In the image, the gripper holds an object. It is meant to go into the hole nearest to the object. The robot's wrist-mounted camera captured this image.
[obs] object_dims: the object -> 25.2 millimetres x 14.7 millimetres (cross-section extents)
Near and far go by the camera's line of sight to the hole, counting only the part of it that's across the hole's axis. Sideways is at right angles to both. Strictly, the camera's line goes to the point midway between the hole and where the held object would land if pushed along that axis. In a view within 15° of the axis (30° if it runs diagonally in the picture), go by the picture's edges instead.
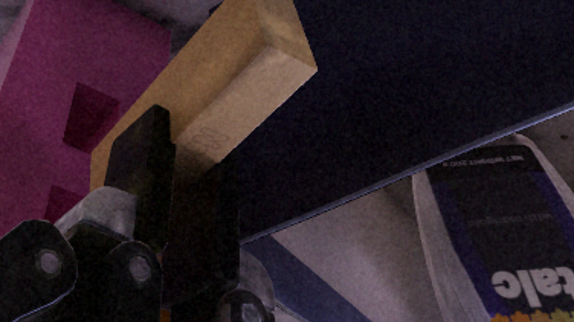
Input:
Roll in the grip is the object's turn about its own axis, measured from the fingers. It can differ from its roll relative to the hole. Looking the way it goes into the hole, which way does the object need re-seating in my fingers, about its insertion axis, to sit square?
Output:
Clockwise
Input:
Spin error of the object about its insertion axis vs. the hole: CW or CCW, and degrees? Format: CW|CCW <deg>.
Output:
CCW 5.7
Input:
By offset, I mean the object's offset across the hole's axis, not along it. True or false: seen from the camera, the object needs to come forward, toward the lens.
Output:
True
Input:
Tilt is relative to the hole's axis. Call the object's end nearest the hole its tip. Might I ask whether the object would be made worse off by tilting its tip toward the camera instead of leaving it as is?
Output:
Yes
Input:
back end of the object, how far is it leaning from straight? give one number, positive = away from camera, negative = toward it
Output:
+4.0°
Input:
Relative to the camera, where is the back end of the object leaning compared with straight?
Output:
Away from the camera
